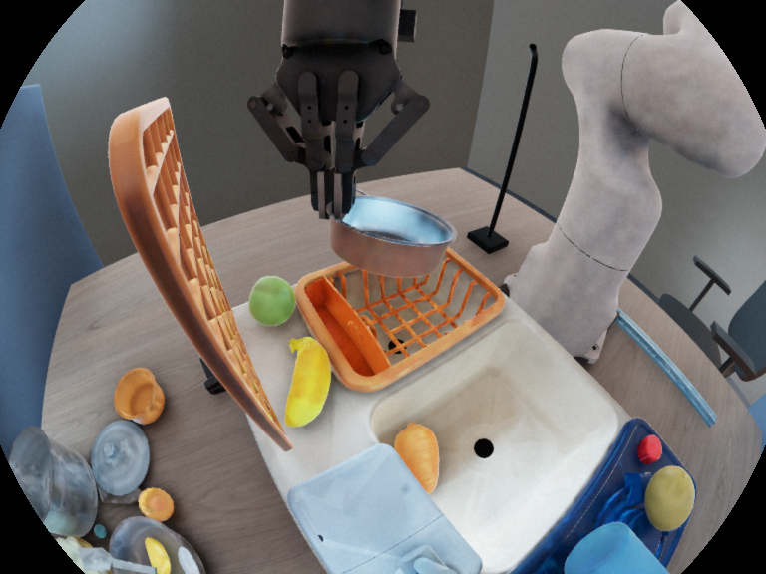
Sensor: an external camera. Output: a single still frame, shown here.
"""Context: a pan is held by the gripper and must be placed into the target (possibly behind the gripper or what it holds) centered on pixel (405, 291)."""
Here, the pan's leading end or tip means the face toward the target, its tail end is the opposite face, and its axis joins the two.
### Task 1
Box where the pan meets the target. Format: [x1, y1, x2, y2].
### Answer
[170, 90, 570, 490]
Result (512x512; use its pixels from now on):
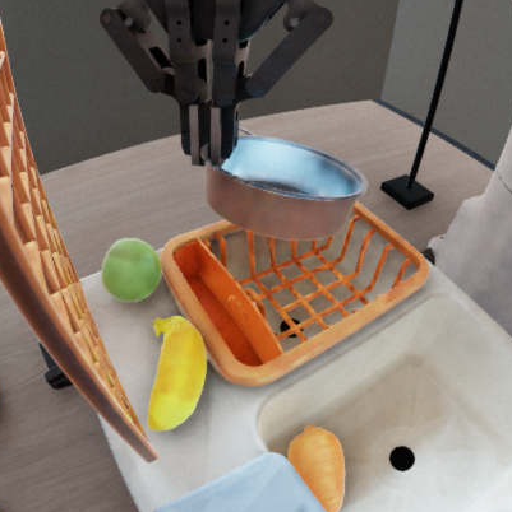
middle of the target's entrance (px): [302, 258]
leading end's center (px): [275, 205]
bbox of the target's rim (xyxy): [165, 189, 429, 373]
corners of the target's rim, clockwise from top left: [165, 247], [334, 189], [429, 267], [245, 373]
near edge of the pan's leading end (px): [270, 239]
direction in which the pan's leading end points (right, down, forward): [-0.20, 0.83, 0.52]
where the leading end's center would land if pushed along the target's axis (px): [272, 240]
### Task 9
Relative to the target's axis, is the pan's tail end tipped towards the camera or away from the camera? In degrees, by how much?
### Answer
away, 12.4°
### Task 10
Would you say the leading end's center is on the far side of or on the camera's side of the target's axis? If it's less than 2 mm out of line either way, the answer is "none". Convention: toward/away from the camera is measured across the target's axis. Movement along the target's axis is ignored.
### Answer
far side
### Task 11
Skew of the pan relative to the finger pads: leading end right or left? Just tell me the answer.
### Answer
left
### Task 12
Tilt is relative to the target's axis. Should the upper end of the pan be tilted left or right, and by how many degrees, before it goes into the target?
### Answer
Left, 6.9 degrees
